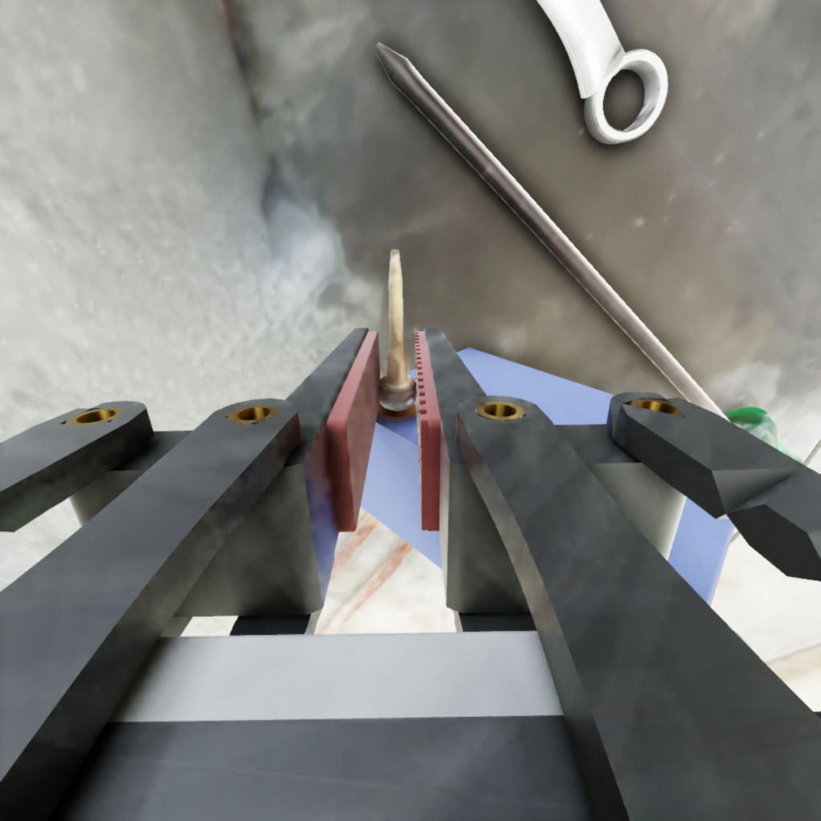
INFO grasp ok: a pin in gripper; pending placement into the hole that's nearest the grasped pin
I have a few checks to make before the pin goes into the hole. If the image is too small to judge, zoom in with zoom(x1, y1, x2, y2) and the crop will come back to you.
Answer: zoom(270, 280, 490, 500)
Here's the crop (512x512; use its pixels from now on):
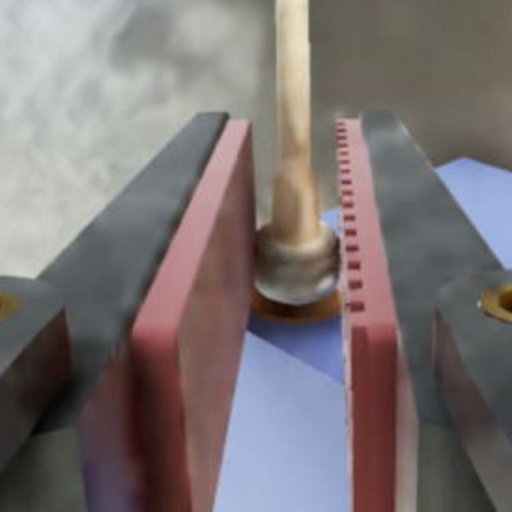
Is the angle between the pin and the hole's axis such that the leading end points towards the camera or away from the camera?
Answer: away
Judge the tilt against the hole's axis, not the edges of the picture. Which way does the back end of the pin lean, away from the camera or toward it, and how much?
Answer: Toward the camera, 11 degrees.
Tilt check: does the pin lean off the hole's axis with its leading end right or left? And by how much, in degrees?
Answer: right, 2 degrees
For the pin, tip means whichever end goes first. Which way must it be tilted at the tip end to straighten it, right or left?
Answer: left
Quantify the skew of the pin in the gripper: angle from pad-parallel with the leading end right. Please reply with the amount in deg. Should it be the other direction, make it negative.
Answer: -1
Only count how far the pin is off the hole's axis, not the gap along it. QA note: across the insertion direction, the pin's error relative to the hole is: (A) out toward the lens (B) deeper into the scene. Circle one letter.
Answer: A
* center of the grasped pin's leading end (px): (296, 289)
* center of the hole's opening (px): (294, 296)
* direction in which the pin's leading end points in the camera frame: [-0.01, 0.76, 0.65]
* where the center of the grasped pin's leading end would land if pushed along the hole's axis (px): (296, 313)
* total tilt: 11 degrees
